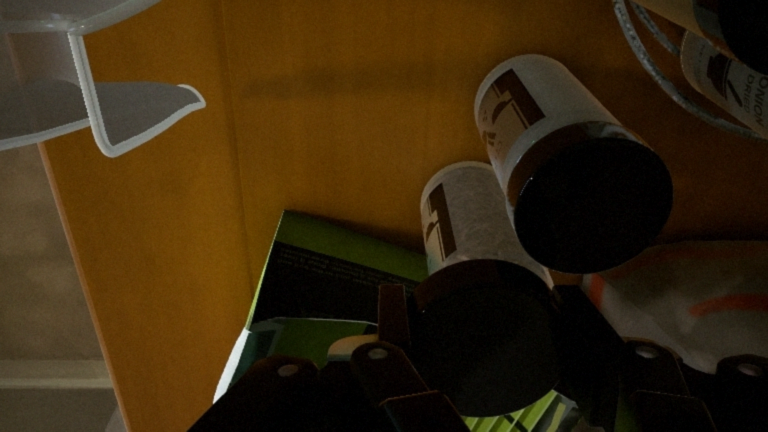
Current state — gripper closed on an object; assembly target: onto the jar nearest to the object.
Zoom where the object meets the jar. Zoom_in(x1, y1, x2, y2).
zoom_in(240, 92, 580, 432)
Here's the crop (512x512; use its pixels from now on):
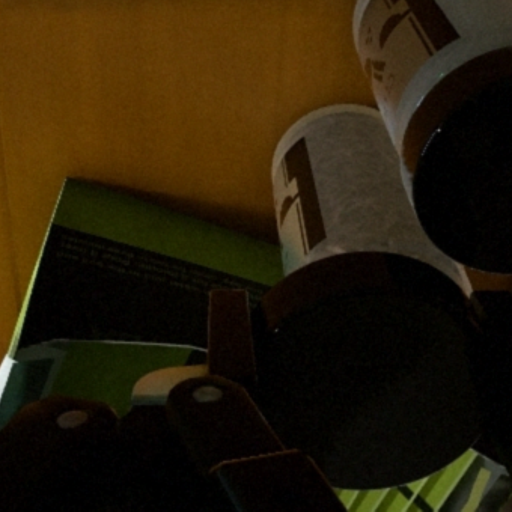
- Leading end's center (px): [360, 353]
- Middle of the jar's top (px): [383, 319]
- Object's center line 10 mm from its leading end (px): [367, 388]
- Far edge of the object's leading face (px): [384, 441]
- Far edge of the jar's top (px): [399, 383]
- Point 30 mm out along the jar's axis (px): [410, 414]
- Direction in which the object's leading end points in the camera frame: [0.01, -0.45, 0.89]
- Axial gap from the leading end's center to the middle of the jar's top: 32.7 mm
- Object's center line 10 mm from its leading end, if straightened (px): [369, 391]
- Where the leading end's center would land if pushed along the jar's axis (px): [337, 253]
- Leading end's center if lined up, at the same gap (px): [413, 424]
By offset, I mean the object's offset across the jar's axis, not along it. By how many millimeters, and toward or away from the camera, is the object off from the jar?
21.4 mm toward the camera.
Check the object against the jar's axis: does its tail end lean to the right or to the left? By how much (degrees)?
0°
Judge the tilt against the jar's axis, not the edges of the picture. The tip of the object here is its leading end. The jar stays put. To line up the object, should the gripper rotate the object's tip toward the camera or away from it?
Rotate the tip 4° toward the camera.
